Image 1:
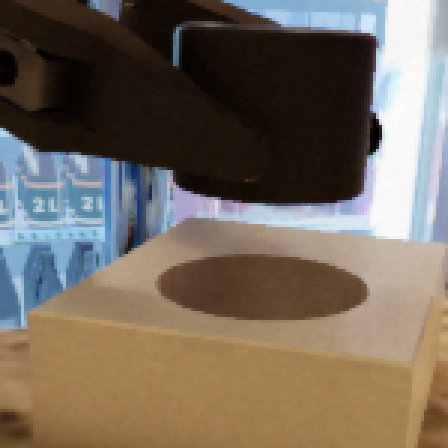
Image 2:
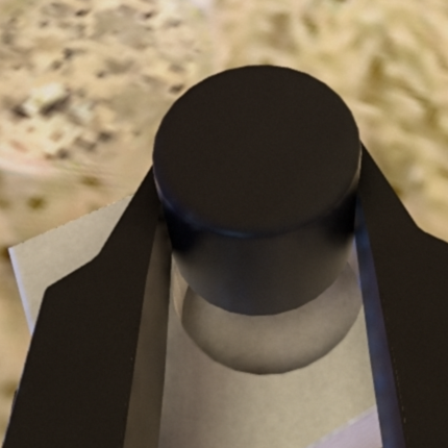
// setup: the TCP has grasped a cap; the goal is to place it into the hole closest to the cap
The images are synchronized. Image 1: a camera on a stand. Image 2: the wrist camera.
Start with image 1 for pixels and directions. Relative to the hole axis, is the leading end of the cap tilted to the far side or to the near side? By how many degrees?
1° to the far side
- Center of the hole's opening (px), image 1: (263, 283)
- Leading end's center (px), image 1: (269, 183)
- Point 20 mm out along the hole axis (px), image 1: (267, 164)
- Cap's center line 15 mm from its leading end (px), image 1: (274, 88)
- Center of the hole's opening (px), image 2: (270, 272)
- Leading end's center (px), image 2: (263, 225)
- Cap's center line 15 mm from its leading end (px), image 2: (259, 173)
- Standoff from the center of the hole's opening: 17.0 mm
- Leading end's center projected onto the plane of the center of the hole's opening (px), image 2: (267, 272)
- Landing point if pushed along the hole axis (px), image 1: (264, 282)
